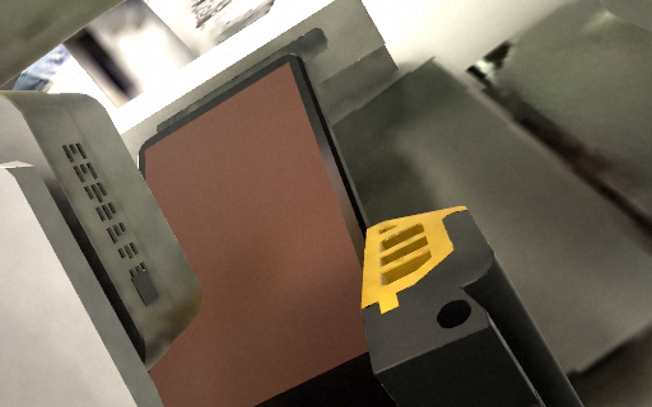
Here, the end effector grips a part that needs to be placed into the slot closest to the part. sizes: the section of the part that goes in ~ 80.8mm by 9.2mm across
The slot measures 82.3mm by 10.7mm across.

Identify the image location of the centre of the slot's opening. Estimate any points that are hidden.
(240, 87)

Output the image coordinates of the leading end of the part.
(218, 103)

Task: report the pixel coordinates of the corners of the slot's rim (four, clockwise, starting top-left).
(153, 127), (319, 25), (332, 46), (168, 146)

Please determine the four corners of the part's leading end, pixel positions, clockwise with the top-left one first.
(142, 140), (288, 50), (298, 65), (155, 153)

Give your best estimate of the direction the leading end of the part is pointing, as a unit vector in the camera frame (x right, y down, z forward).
[-0.16, -0.62, 0.77]

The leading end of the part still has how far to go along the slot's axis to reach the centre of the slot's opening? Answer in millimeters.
1.5 mm

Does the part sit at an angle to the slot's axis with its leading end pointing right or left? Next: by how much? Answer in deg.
6° left

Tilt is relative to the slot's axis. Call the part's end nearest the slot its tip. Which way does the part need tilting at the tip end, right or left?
Right

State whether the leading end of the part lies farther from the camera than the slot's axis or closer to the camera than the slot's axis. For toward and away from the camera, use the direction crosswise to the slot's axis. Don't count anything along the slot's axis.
Farther

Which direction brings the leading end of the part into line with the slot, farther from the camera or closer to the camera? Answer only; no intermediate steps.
Closer

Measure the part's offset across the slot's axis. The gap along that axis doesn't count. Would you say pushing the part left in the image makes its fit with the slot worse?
Yes

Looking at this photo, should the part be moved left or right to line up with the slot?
It should be moved right.

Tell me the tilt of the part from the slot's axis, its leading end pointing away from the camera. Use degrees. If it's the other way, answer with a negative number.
-11

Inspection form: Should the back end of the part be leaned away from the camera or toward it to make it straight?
The back end should be leaned 11° toward the camera.
